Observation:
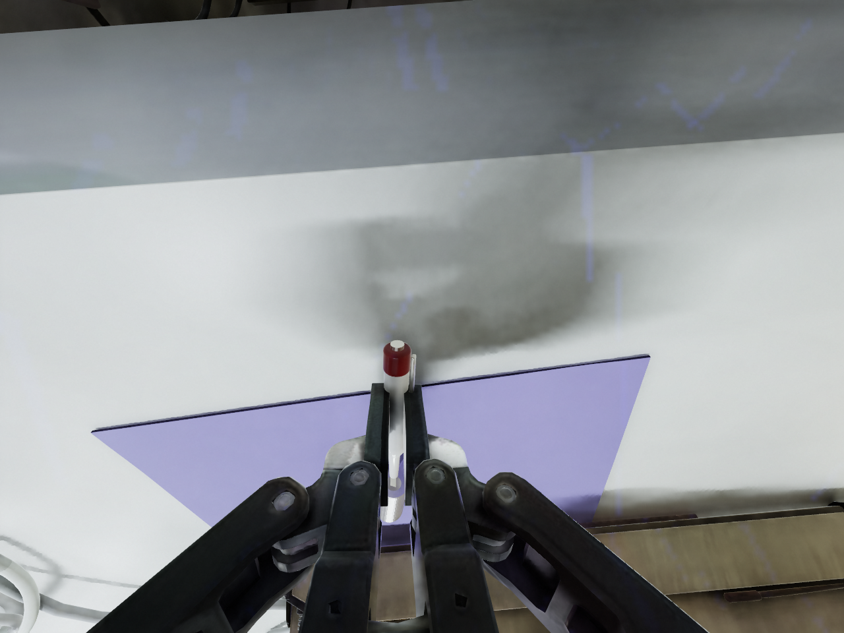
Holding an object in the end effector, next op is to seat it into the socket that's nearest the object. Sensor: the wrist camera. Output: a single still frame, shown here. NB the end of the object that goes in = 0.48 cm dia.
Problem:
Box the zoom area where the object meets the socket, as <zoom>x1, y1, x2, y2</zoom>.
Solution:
<zoom>310, 430, 420, 540</zoom>
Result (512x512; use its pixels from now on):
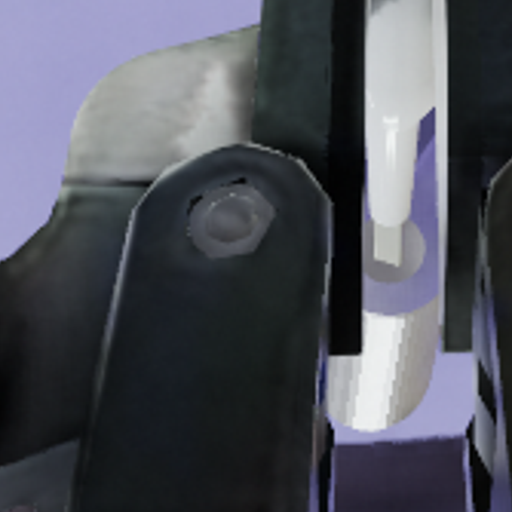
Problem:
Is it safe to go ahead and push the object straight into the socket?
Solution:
Not yet. Tilt the object's back end 4.7 deg right and 6.9 deg towards the camera, pivoting on its leading end. Shift the object 5.9 mm away from the camera. Then guide it straight in.
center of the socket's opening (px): [389, 247]
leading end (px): [388, 258]
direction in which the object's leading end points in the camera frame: [-0.06, 0.88, 0.48]
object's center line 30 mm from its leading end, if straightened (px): [415, 88]
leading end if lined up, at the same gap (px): [396, 202]
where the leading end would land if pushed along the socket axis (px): [381, 303]
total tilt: 8.3 deg
